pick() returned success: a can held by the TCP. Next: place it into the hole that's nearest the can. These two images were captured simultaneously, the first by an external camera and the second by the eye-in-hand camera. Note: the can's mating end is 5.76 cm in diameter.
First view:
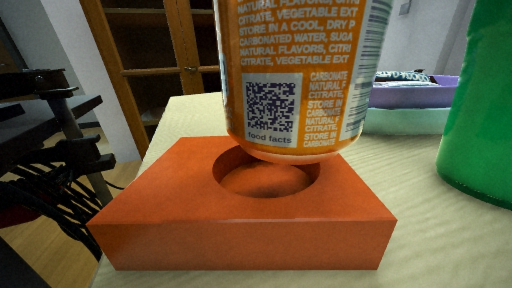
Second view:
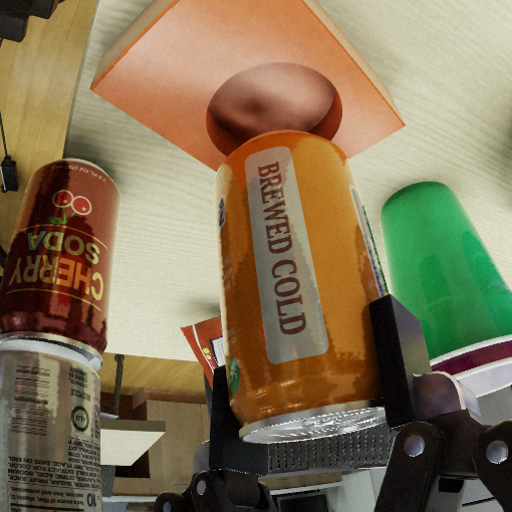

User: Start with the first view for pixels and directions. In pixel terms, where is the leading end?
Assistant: [287, 139]
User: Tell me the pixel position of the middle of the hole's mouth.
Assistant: [265, 161]
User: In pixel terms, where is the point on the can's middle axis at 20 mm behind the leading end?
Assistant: [290, 97]
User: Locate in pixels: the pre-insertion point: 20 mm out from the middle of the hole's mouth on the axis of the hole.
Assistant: [264, 128]
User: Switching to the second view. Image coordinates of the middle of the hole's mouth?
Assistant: [274, 120]
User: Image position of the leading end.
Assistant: [280, 169]
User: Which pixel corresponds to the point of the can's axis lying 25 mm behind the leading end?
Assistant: [289, 216]
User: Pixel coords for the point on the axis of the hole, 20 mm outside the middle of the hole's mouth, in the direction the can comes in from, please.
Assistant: [280, 152]
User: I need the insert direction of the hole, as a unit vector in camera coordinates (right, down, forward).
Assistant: [-0.15, -0.82, 0.55]
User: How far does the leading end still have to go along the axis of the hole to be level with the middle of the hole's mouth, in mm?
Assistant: 16 mm
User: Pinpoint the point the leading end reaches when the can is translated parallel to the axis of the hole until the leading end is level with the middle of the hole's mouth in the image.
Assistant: [276, 143]
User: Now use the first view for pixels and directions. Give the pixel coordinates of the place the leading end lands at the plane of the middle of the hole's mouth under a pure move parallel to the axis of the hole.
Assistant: [286, 168]
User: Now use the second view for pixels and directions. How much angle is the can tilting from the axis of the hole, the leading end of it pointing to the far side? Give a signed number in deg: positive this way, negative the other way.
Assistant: -1
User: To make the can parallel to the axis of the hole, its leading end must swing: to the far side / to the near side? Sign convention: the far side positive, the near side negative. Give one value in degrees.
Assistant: +1
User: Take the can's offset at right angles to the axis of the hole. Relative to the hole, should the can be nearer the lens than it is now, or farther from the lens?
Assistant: Nearer
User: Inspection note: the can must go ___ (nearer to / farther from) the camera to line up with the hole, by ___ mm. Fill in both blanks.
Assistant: Nearer to, 14 mm
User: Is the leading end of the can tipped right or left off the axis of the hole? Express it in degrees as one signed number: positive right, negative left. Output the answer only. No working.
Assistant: -1
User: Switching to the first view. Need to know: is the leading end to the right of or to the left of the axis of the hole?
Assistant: right
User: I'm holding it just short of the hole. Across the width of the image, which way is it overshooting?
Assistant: To the right.
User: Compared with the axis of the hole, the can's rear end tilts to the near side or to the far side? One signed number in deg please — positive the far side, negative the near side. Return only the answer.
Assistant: 0
